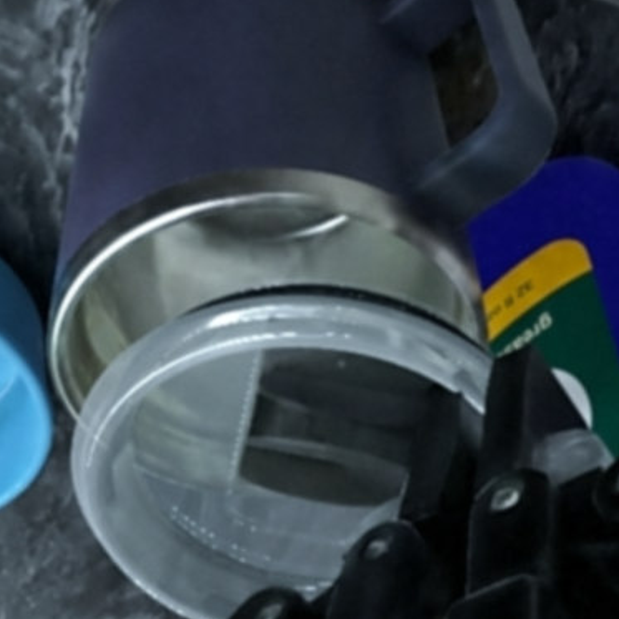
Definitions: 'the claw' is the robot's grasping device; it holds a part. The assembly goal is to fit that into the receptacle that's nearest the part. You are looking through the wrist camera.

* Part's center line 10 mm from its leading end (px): (320, 477)
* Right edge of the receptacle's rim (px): (475, 357)
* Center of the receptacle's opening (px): (276, 368)
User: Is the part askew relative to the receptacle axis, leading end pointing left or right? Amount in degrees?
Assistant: 8° right
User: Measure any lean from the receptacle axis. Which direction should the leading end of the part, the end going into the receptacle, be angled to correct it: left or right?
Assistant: left
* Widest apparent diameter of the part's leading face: 407 px
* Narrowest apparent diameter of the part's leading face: 294 px
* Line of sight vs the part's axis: 44°
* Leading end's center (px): (325, 441)
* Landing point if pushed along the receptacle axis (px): (318, 358)
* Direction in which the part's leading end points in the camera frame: [0.00, -0.65, 0.76]
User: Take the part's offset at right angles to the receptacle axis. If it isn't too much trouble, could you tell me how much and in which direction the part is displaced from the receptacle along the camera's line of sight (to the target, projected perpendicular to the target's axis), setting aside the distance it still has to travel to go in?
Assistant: 2.1 mm toward the camera
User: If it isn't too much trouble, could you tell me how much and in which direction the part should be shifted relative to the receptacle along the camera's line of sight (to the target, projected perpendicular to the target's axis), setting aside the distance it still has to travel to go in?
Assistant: 2.1 mm away from the camera
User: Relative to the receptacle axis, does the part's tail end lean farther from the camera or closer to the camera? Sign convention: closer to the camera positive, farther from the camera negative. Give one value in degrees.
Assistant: +7
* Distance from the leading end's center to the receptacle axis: 9.1 mm
